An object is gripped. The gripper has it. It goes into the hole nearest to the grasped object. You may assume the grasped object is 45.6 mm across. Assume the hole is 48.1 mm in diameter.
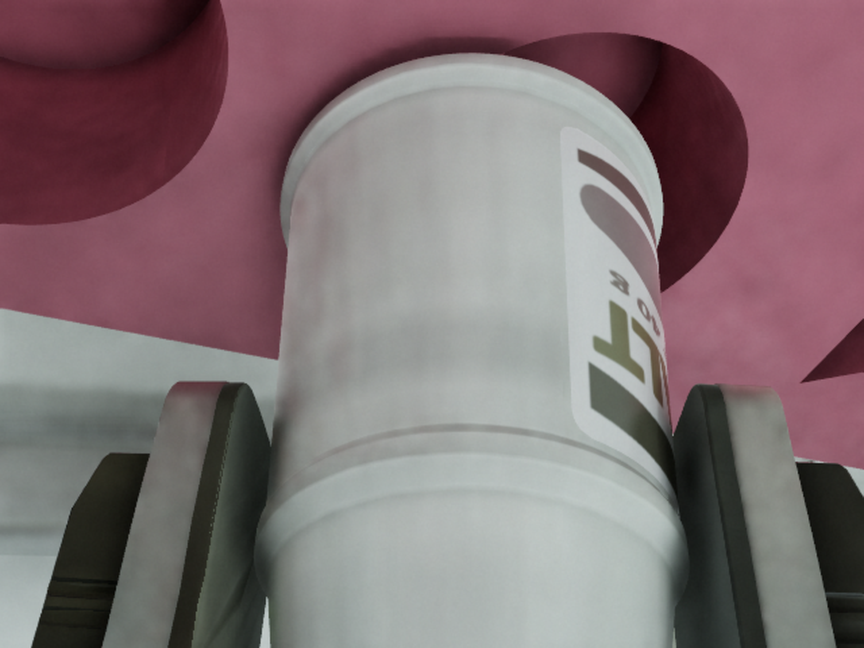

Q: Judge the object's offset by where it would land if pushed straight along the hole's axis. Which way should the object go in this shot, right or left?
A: It should go right.
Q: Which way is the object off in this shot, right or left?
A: It's off to the left.
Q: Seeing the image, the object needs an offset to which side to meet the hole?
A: The right
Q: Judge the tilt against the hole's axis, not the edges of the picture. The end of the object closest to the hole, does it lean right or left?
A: It leans right.
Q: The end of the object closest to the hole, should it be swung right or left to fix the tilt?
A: It should be swung left.
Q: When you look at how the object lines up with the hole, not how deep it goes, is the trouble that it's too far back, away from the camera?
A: No
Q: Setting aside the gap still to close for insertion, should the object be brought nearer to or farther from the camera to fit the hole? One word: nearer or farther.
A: farther
